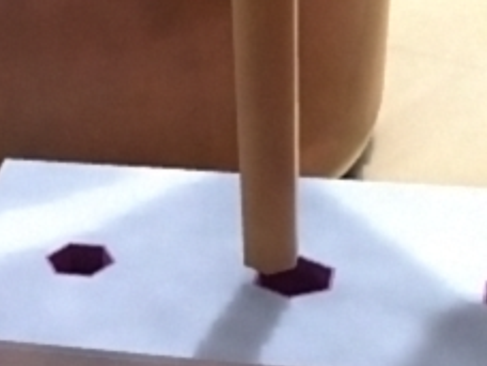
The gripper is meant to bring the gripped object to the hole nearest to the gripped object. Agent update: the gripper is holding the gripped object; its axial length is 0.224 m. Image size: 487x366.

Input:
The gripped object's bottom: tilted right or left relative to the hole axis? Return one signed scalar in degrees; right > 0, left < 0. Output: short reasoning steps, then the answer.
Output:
Bottom at (271, 258)
10 mm back along its center line: (268, 153)
If it were straight, that would be at (275, 149)
The difference has a component of 6.4 px left
At about 12.93 px/mm, that's 6.4 / 12.93 = 0.5 mm
Its upper end leans asin(0.5 / 10) = 3° that way, so its bottom points right
Answer: 3
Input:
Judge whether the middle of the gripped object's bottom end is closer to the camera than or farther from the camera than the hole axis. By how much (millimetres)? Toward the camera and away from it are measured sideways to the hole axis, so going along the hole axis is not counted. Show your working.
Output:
Bottom at (271, 258), hole at (294, 276)
Gap along the axis ≈ 2.2 mm
Pushed straight in, it lands at (270, 281)
Its miss has a component of 5.5 px closer to the camera
Scale that way ≈ 6.3 px/mm
Offset = 5.5 / 6.3 = 0.9 mm
Answer: 0.9 mm closer
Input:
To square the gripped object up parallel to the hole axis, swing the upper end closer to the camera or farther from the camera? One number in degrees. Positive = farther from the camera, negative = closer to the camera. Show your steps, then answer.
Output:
If it were straight, the gripped object would be seen about 59° from end-on
It's seen about 56° from end-on
Its upper end leans 59 - 56 = 3° closer to the camera, so its bottom points farther from the camera
Answer: 3
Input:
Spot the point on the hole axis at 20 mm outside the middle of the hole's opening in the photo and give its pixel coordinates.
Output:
(304, 53)
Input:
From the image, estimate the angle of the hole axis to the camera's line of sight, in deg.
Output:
59
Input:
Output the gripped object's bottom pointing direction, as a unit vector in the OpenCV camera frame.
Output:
[0.16, 0.78, 0.61]
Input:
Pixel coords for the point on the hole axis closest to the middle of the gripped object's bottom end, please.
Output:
(295, 253)
